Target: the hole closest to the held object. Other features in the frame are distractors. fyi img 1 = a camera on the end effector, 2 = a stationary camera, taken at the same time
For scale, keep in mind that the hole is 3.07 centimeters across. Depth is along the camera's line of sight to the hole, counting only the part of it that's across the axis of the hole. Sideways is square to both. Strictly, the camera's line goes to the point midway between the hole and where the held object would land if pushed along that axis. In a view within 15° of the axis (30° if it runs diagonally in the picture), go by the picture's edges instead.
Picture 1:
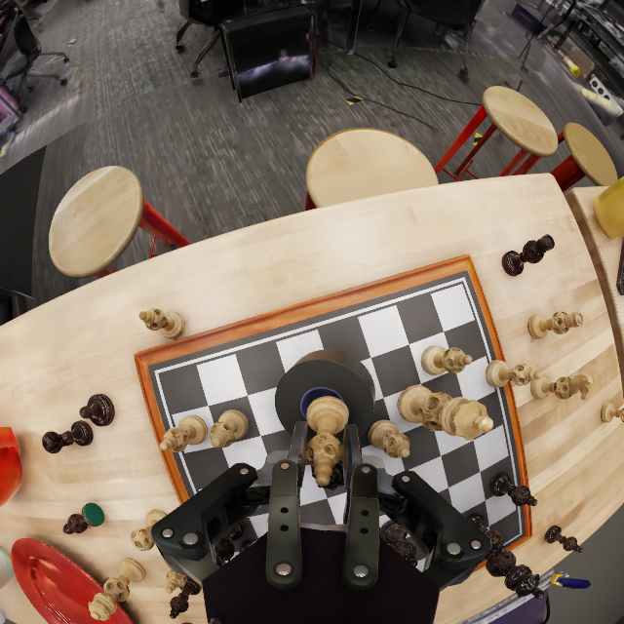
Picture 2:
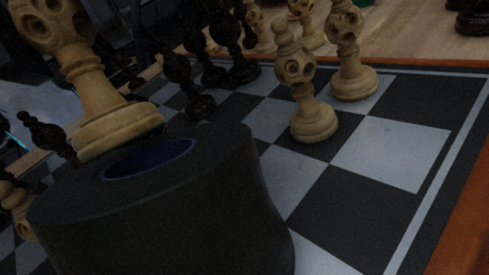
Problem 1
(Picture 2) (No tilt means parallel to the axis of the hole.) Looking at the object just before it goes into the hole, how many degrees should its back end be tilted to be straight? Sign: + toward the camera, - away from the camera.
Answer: +9°
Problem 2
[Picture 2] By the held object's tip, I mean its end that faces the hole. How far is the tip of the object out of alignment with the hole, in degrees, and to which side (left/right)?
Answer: 8 degrees, right
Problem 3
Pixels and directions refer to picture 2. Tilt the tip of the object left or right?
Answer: Left
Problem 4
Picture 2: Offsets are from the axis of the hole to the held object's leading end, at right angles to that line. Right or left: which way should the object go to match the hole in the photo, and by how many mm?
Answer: Right, 5.0 mm
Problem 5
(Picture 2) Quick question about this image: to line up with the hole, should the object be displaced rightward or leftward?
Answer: It should be displaced rightward.
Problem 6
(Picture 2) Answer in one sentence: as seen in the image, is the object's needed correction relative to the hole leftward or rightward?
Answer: Its needed correction is rightward.
